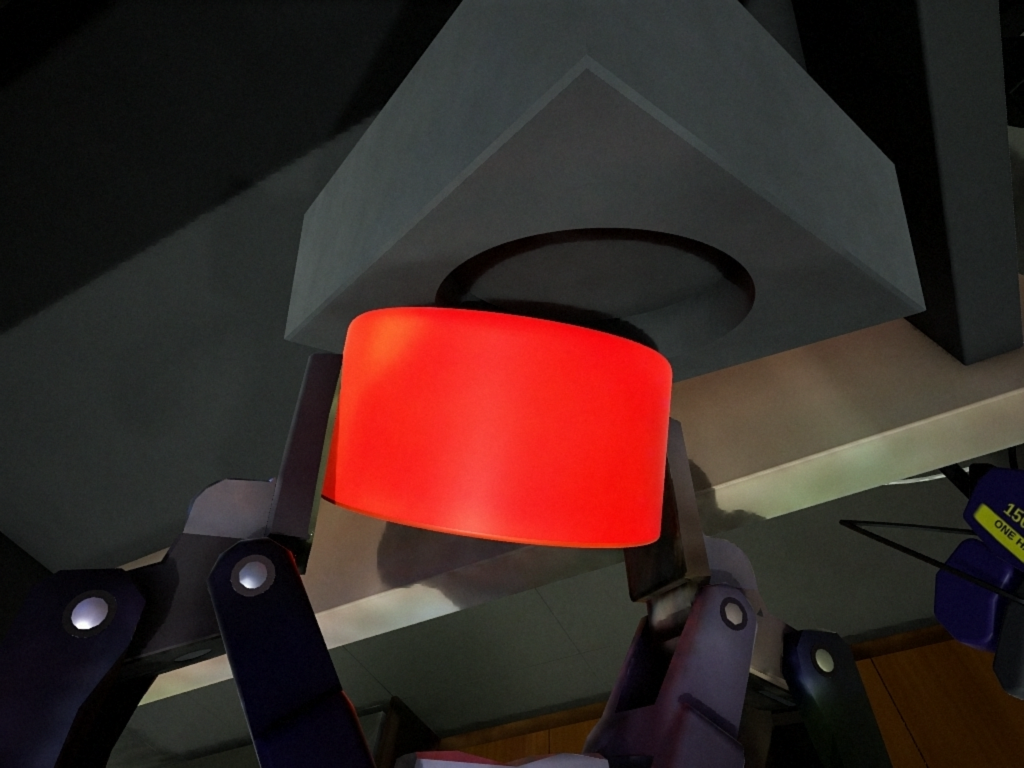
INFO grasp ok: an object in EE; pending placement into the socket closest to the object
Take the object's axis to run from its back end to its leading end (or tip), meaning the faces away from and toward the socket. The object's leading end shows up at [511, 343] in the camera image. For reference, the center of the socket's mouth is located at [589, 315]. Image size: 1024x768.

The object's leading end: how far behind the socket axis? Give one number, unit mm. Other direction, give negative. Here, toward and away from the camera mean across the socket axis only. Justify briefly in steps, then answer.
Leading end at [511, 343], socket at [589, 315]
Gap along the axis ≈ 8.9 mm
Pushed straight in, it lands at [512, 306]
Its miss has a component of 9.7 px toward the viewer
Scale that way ≈ 1.94 px/mm
Offset = 9.7 / 1.94 = 5.0 mm
So: -5.0
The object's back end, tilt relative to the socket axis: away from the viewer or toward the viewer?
Away
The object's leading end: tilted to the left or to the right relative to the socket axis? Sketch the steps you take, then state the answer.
Leading end at [511, 343]
30 mm back along its center line: [492, 482]
If it were straight, that would be at [507, 482]
The difference has a component of 18.1 px to the left
At about 4.83 px/mm, that's 18.1 / 4.83 = 3.7 mm
Its back end leans asin(3.7 / 30) = 7° that way, so its leading end points to the right
So: Right
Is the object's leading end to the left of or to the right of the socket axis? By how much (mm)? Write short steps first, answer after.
Leading end at [511, 343], socket at [589, 315]
Gap along the axis ≈ 8.9 mm
Pushed straight in, it lands at [512, 306]
Its miss has a component of 76.5 px to the left
Scale that way ≈ 4.46 px/mm
Offset = 76.5 / 4.46 = 17.2 mm
So: Left, 17.2 mm
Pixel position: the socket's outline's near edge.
[602, 227]
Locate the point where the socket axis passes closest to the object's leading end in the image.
[589, 352]
